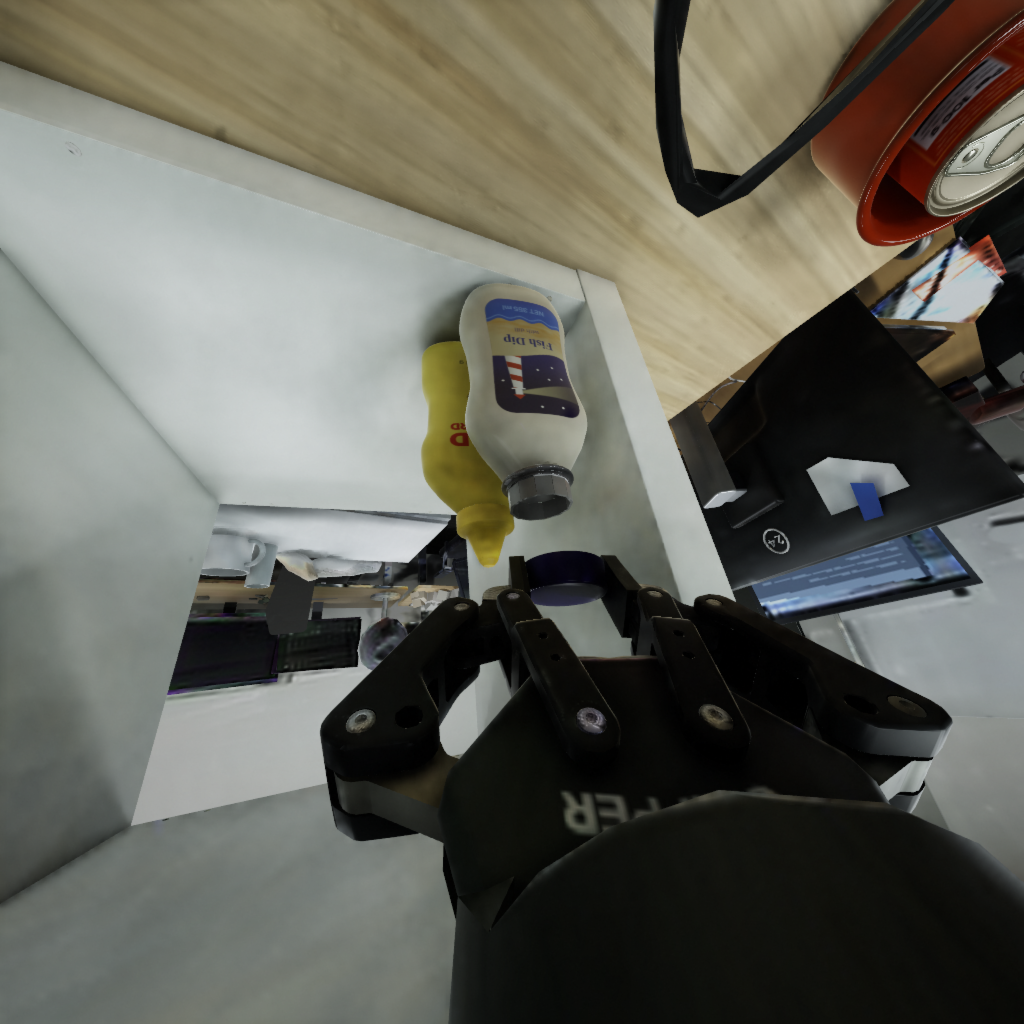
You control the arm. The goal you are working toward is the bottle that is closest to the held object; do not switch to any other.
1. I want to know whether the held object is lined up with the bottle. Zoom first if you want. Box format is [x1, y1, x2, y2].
[470, 440, 660, 630]
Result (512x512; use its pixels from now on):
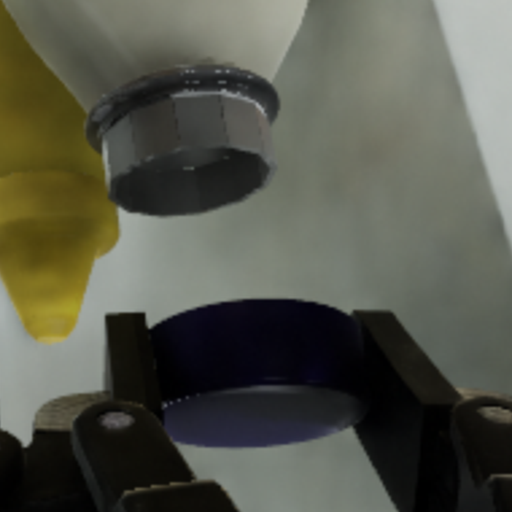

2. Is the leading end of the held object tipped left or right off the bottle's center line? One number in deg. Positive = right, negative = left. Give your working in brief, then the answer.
Leading end at x=247, y=342
10 mm back along its center line: x=253, y=396
If it were straight, that would be at x=257, y=397
The difference has a component of 3.9 px left
At about 5.68 px/mm, that's 3.9 / 5.68 = 0.7 mm
Its tail end leans asin(0.7 / 10) = 4° that way, so its leading end points right
Answer: 4

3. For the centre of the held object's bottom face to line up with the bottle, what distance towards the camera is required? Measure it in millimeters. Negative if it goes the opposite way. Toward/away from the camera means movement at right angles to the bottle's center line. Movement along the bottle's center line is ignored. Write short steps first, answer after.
Leading end at x=247, y=342, bottle at x=191, y=183
Gap along the axis ≈ 34.4 mm
Pushed straight on, it lands at x=217, y=173
Its miss has a component of 5.5 px towards the camera
Scale that way ≈ 2.06 px/mm
Offset = 5.5 / 2.06 = 2.7 mm
Answer: -2.7

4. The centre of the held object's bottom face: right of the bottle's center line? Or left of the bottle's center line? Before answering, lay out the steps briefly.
Leading end at x=247, y=342, bottle at x=191, y=183
Gap along the axis ≈ 34.4 mm
Pushed straight on, it lands at x=217, y=173
Its miss has a component of 26.9 px right
Scale that way ≈ 5.04 px/mm
Offset = 26.9 / 5.04 = 5.3 mm
Answer: Right

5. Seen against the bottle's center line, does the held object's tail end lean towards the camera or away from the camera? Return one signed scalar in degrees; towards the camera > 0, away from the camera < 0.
7

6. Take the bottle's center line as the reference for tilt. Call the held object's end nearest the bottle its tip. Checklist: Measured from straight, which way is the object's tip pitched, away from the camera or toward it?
The tip is pitched 7° away from the camera.
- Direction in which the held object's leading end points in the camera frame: [-0.02, -0.86, 0.51]
